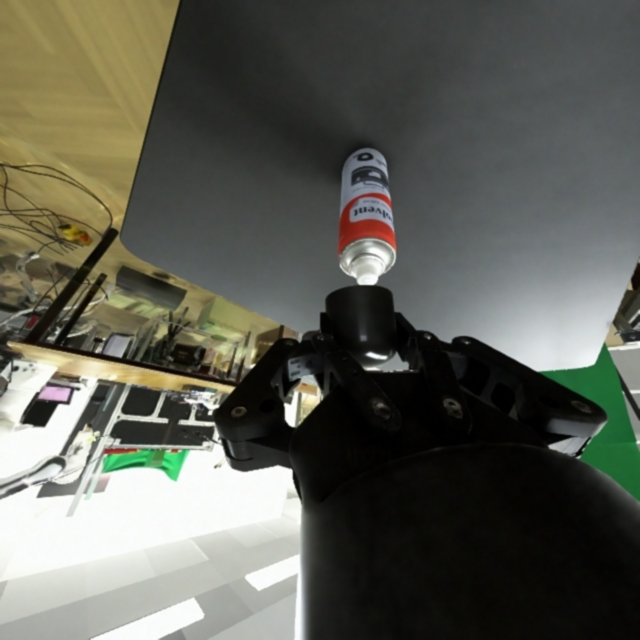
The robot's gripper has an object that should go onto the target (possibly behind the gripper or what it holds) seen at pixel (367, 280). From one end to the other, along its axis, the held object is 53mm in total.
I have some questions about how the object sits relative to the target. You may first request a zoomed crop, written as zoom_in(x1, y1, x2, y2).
zoom_in(290, 220, 460, 390)
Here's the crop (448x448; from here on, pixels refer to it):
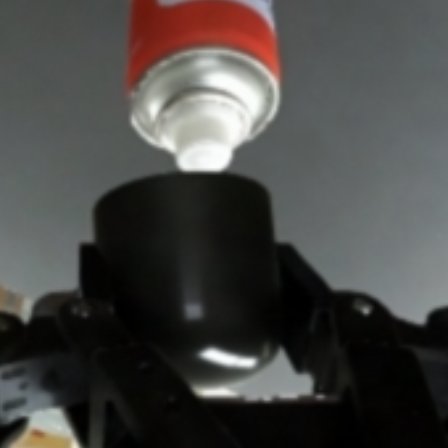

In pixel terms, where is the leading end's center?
x=179, y=209

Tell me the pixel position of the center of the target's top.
x=203, y=160

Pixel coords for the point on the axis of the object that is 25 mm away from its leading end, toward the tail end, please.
x=185, y=290

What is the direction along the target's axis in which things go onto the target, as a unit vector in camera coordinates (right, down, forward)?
[0.08, -0.89, 0.46]

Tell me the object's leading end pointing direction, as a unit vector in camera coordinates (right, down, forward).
[-0.01, -0.95, 0.30]

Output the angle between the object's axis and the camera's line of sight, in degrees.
68

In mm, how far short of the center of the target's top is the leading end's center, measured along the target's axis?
23.1 mm

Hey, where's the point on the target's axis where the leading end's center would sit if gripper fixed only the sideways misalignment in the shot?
x=204, y=220

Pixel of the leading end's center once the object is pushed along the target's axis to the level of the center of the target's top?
x=179, y=148

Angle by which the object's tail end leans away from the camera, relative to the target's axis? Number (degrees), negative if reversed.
+11

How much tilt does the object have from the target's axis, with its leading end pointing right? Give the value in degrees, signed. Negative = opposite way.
-3

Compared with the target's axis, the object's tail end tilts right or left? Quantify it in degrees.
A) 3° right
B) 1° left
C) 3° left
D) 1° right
A

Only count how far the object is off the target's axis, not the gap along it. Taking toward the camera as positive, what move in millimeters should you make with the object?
-6.8 mm

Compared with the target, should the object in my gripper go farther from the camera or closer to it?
It should go farther from the camera.
